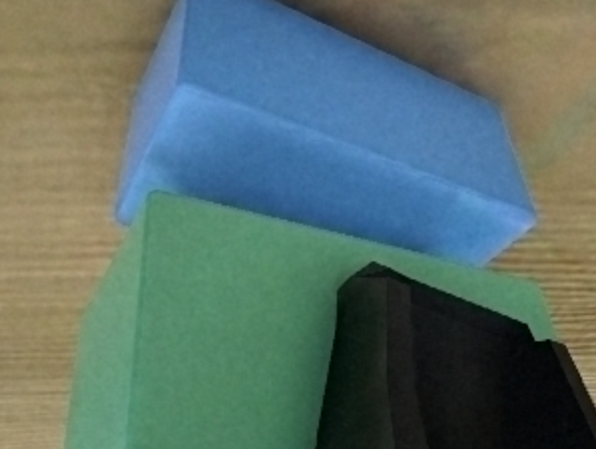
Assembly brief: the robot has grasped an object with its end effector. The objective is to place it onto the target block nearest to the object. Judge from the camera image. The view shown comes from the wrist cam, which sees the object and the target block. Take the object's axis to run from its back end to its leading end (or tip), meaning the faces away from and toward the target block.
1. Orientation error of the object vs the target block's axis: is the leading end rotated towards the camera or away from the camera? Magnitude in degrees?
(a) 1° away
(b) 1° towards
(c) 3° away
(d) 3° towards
d

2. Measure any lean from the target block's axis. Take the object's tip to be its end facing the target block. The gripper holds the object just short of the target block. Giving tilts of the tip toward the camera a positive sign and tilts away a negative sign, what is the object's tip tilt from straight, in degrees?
+3°

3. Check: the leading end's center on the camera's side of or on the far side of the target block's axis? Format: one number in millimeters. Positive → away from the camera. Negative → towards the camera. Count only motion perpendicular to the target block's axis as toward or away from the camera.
0

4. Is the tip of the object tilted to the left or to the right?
The tip is tilted to the left.

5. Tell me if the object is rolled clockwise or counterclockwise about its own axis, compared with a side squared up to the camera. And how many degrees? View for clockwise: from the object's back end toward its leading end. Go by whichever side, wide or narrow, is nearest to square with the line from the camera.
clockwise, 32°

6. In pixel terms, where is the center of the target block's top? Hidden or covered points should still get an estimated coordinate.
(336, 223)

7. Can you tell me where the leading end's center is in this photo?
(321, 296)

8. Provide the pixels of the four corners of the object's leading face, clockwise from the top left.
(148, 182), (540, 279), (425, 365), (80, 316)

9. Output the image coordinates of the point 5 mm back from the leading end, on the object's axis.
(325, 328)

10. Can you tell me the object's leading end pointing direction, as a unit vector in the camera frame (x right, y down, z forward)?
[-0.14, -0.78, 0.60]

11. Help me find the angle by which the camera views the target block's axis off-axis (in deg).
51°

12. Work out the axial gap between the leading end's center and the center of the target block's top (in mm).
13 mm

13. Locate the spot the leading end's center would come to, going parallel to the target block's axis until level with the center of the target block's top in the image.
(316, 226)
